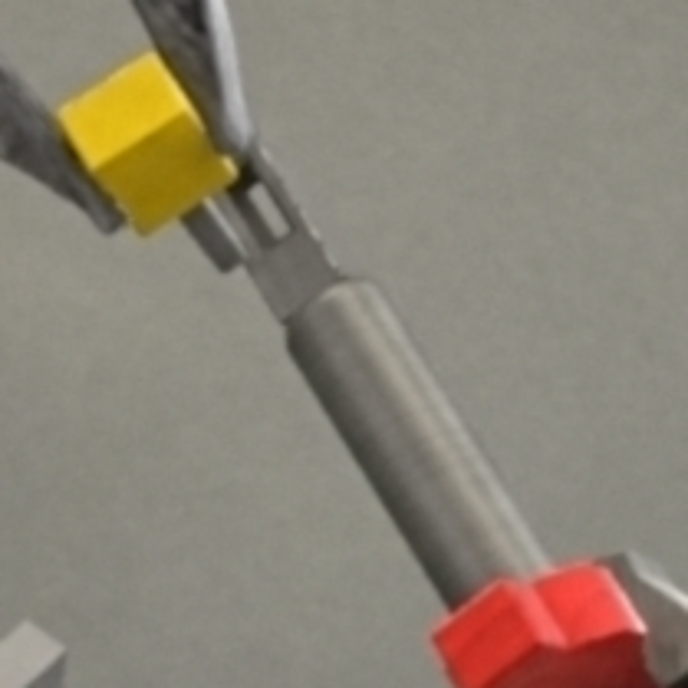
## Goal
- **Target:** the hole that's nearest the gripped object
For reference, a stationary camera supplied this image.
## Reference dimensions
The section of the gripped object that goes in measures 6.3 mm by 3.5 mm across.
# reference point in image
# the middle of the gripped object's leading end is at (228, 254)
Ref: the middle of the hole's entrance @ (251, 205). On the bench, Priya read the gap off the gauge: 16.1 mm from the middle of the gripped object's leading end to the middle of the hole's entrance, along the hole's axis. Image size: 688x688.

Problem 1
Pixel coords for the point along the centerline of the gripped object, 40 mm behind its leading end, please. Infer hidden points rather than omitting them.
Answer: (139, 136)

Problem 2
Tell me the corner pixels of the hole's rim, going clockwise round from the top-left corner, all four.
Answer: (213, 181), (244, 156), (290, 229), (258, 254)

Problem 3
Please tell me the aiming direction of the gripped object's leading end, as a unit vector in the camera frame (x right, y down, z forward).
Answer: [0.20, 0.31, 0.93]

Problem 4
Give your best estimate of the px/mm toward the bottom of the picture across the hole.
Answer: 9.2

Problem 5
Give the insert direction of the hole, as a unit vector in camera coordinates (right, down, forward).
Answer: [0.42, 0.14, 0.90]

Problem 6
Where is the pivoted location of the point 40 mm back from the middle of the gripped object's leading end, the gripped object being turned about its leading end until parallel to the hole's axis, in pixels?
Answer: (57, 200)

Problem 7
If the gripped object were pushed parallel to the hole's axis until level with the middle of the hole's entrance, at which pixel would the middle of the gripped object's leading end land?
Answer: (292, 274)

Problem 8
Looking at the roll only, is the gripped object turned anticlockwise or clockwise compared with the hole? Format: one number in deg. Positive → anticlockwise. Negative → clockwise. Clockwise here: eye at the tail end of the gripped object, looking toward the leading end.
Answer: 0.4

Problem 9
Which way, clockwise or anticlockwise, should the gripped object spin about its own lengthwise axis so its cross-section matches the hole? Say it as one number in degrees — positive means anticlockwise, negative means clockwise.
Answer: -0.4

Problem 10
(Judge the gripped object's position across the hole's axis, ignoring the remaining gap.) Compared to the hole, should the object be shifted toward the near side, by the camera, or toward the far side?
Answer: Toward the far side, 7.4 mm.

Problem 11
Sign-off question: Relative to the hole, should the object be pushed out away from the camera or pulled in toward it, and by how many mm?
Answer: Out away from the camera, 7.4 mm

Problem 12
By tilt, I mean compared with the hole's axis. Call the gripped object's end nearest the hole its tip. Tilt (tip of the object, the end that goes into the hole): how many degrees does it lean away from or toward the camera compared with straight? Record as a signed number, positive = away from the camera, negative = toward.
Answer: 8.8°

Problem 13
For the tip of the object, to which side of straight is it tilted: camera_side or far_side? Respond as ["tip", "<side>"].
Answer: ["tip", "far_side"]

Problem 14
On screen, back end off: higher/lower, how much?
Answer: Higher, 12.8°

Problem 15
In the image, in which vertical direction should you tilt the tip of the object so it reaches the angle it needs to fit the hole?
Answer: Up

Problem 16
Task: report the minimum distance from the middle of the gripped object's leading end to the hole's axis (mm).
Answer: 9.4 mm

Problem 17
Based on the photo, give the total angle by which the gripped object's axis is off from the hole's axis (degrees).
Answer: 15.5 degrees
